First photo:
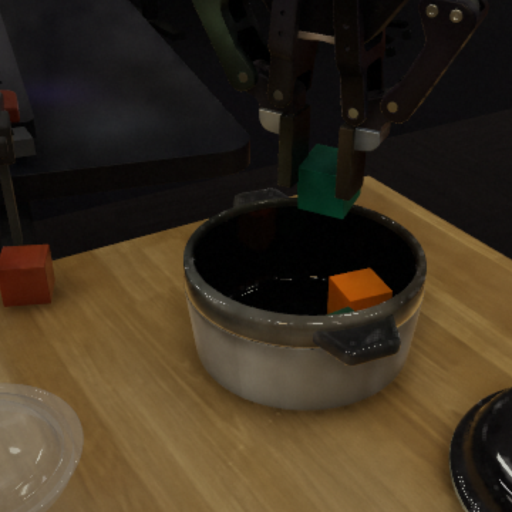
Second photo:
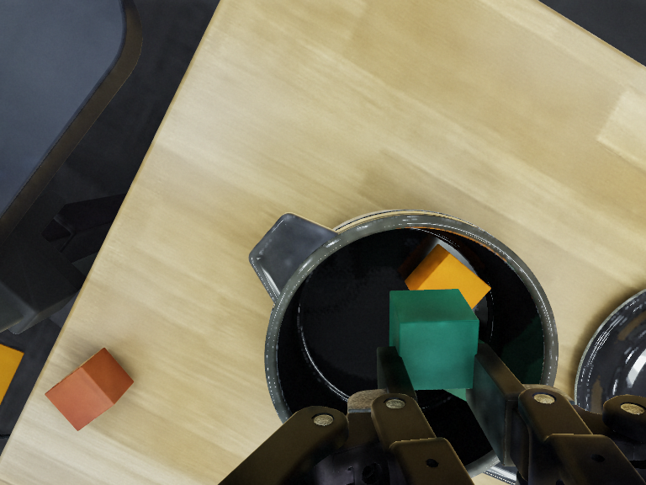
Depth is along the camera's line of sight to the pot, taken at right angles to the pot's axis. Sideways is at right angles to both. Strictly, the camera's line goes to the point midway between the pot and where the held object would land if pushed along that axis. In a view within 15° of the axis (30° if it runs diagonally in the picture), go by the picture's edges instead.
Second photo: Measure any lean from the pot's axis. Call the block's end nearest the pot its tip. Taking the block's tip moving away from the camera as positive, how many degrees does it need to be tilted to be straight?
7°
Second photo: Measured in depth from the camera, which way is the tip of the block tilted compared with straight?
Toward the camera
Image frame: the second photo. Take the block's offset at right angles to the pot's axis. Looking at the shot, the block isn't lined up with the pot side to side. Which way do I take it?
Left
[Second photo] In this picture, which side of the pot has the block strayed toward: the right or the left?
It has strayed toward the right.
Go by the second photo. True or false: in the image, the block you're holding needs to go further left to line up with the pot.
True
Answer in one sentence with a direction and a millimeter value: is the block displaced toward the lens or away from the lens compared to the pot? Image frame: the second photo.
It is displaced 21.9 mm toward the lens.
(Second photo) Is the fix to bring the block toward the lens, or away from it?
Away from the lens, 21.9 mm.
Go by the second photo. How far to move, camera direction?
21.9 mm away from the camera.
